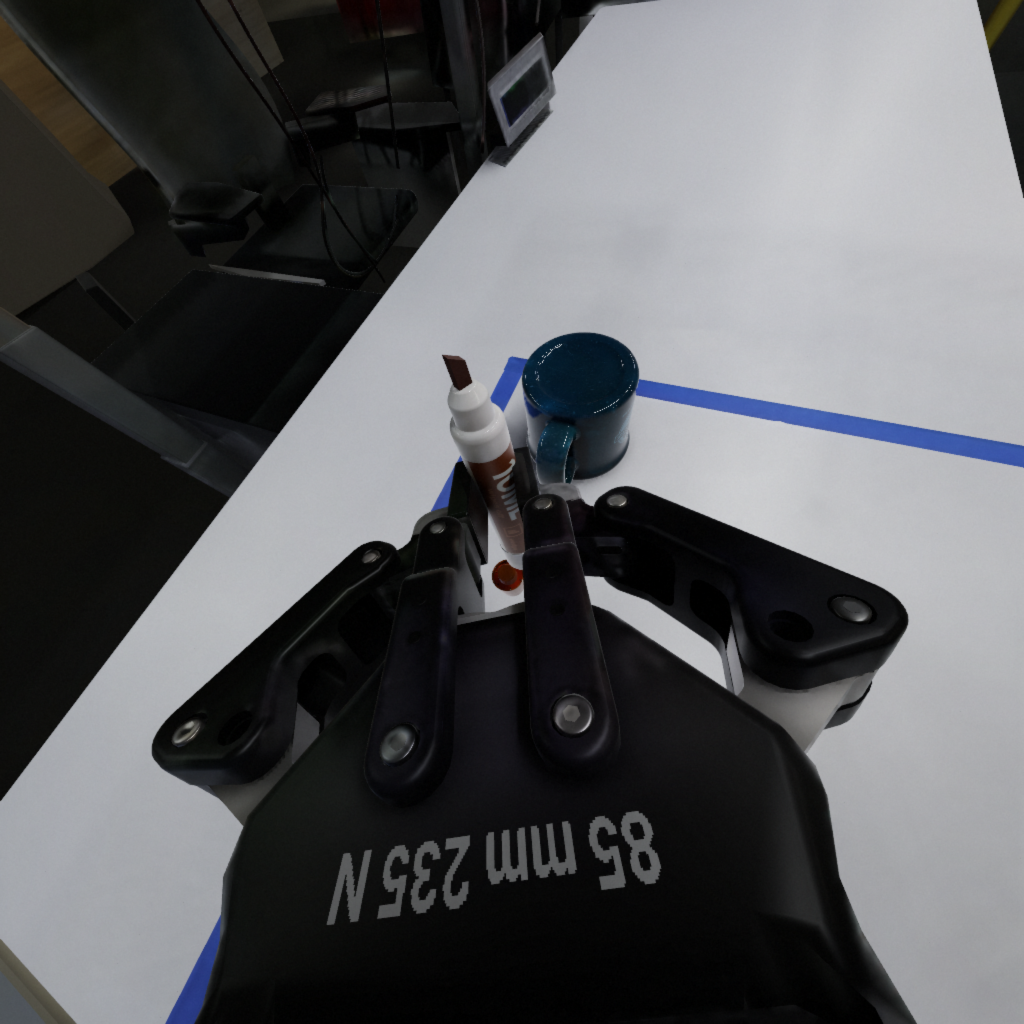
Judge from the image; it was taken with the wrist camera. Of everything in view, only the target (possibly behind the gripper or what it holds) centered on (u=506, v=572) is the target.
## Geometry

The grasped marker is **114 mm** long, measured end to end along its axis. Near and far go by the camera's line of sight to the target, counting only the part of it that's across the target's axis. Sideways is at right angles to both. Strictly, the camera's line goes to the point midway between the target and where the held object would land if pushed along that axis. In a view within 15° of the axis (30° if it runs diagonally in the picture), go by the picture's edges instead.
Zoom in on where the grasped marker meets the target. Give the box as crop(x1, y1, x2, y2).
crop(460, 510, 580, 630)
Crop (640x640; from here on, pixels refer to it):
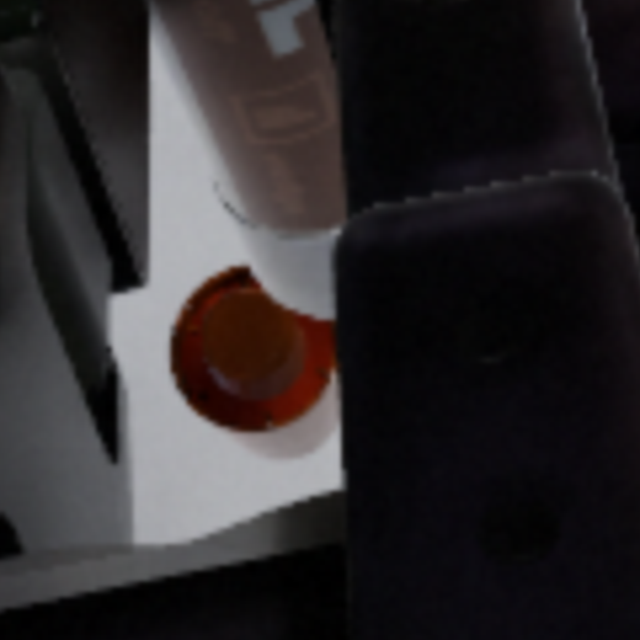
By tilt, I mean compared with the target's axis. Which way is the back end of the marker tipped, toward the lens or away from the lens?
Away from the lens
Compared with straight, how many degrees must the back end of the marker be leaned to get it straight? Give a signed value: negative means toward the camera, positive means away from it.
-7°
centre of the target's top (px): (246,331)
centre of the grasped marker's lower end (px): (339,232)
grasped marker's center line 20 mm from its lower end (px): (302,129)
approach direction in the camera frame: [0.14, 0.44, 0.89]
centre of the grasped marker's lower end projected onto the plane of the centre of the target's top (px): (365,309)
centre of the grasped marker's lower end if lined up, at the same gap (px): (206,257)
